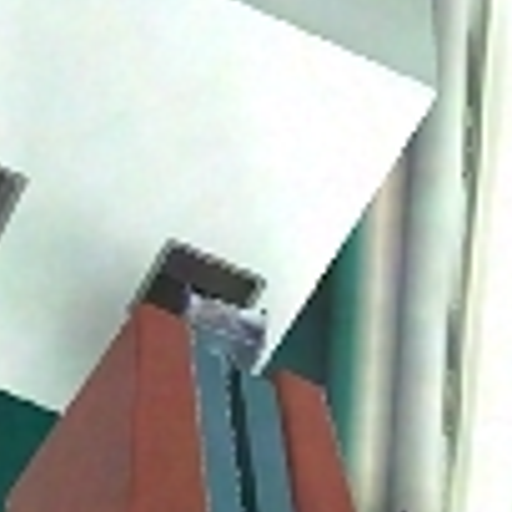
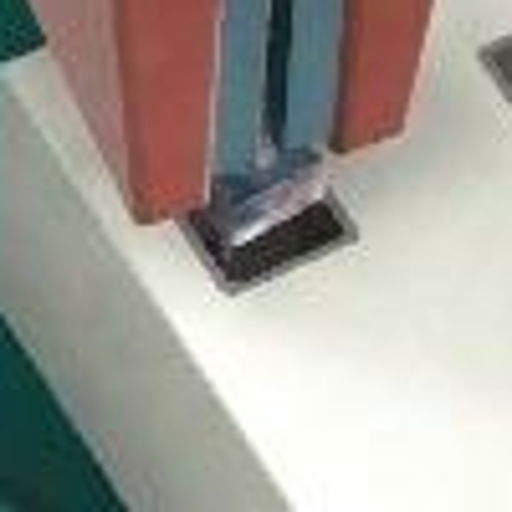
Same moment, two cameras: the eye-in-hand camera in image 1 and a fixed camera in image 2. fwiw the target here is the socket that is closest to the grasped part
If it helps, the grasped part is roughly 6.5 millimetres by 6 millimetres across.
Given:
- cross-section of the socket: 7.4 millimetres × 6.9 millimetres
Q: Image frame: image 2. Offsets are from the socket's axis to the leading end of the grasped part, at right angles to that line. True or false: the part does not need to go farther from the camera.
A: False
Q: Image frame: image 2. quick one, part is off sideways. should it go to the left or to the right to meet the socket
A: to the right
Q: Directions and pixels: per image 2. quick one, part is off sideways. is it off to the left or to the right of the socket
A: to the left
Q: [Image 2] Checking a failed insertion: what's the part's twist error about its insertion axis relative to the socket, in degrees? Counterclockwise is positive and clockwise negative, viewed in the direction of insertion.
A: 5°
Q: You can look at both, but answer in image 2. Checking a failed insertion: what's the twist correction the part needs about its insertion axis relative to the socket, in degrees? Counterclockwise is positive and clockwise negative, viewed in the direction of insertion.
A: -5°
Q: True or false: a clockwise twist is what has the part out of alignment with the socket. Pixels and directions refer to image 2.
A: False
